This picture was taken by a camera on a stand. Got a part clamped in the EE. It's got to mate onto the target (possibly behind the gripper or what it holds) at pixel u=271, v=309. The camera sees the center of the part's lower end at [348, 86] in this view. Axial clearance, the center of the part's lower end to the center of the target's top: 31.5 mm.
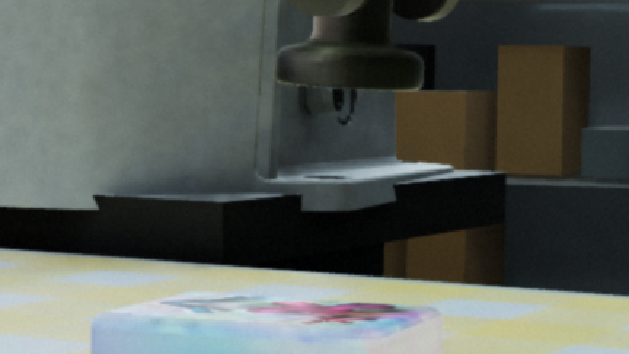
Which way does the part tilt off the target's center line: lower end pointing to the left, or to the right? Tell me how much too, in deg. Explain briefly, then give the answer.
Lower end at [348, 86]
10 mm back along its center line: [352, 15]
If it were straight, that would be at [349, 15]
The difference has a component of 3.0 px to the right
At about 7.05 px/mm, that's 3.0 / 7.05 = 0.4 mm
Its rear end leans asin(0.4 / 10) = 2° that way, so its lower end points to the left
Final answer: 2° left
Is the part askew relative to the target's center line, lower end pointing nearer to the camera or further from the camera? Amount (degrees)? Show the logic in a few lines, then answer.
If it were straight, the part would be seen about 89° from end-on
It's seen about 88° from end-on
Its rear end leans 89 - 88 = 1° nearer to the camera, so its lower end points further from the camera
Final answer: 1° further
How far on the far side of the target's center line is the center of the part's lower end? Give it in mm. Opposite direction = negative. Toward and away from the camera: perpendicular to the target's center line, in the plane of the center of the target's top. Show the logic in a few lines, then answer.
Lower end at [348, 86], target at [271, 309]
Gap along the axis ≈ 31.5 mm
Pushed straight on, it lands at [345, 306]
Its miss has a component of 4.0 px further from the camera
Scale that way ≈ 0.94 px/mm
Offset = 4.0 / 0.94 = 4.3 mm
Final answer: 4.3
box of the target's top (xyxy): [86, 288, 447, 333]
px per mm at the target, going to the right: 7.1
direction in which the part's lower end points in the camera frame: [-0.06, 0.99, 0.11]
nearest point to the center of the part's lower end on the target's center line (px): [273, 85]
